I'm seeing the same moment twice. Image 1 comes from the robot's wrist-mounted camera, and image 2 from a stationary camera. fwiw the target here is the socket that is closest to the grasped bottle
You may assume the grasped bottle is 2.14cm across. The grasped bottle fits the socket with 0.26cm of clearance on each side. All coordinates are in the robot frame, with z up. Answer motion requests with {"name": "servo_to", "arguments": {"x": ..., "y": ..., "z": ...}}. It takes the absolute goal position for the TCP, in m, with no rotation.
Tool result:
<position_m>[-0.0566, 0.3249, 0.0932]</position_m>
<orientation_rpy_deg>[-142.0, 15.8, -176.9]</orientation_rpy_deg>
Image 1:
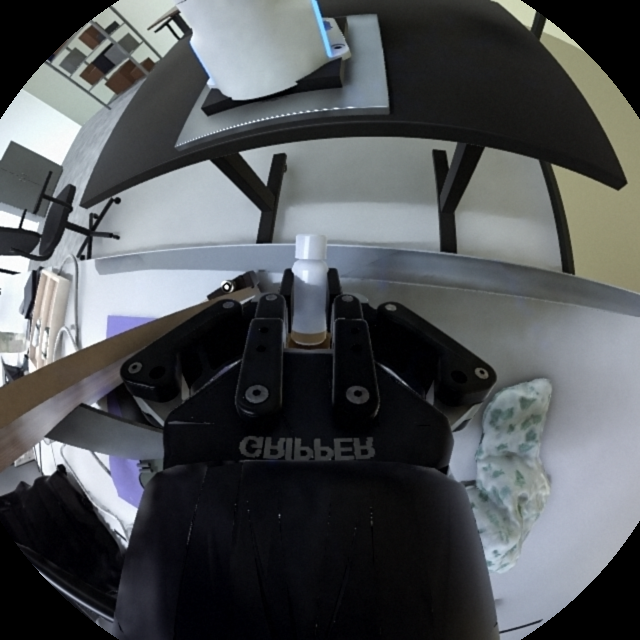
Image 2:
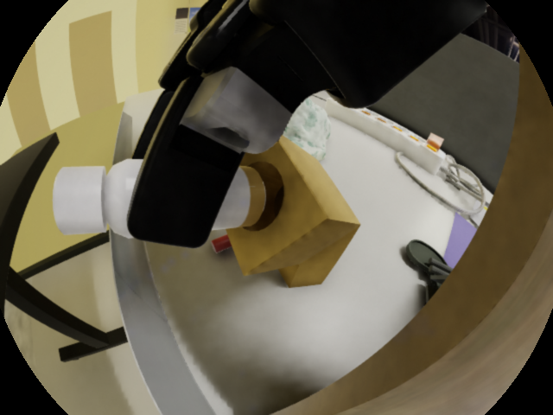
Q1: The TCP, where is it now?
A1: [-0.0566, 0.3249, 0.0932]
